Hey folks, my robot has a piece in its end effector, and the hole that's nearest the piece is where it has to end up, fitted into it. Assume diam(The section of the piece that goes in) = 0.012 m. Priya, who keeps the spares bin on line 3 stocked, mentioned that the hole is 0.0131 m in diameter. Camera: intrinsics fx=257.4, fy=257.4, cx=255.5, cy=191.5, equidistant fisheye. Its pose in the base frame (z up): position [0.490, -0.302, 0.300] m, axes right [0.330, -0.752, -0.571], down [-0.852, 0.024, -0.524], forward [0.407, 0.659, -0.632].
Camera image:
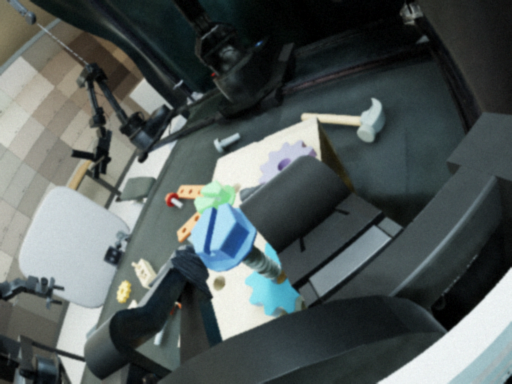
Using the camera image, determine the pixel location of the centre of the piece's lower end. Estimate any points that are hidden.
[274, 271]
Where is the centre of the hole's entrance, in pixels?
[279, 274]
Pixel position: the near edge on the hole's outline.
[286, 278]
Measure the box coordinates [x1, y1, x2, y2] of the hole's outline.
[270, 264, 288, 284]
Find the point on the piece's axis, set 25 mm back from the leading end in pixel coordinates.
[252, 256]
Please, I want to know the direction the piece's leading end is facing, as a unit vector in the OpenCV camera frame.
[0.52, 0.56, 0.65]
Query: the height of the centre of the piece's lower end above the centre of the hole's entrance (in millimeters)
5.7
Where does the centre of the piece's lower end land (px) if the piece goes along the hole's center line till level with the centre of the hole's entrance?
[278, 274]
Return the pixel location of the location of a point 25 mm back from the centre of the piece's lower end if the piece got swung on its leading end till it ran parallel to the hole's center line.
[250, 257]
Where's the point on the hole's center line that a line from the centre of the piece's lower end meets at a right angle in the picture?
[274, 271]
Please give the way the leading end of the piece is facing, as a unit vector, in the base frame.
[-0.04, 0.05, -1.00]
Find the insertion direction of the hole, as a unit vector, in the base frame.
[0.00, 0.00, -1.00]
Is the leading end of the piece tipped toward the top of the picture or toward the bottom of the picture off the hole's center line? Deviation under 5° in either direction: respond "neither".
neither
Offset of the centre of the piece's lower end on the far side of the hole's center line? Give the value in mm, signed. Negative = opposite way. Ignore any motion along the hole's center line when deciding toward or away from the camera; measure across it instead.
0.1
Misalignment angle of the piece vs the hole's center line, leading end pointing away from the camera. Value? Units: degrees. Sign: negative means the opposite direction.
2
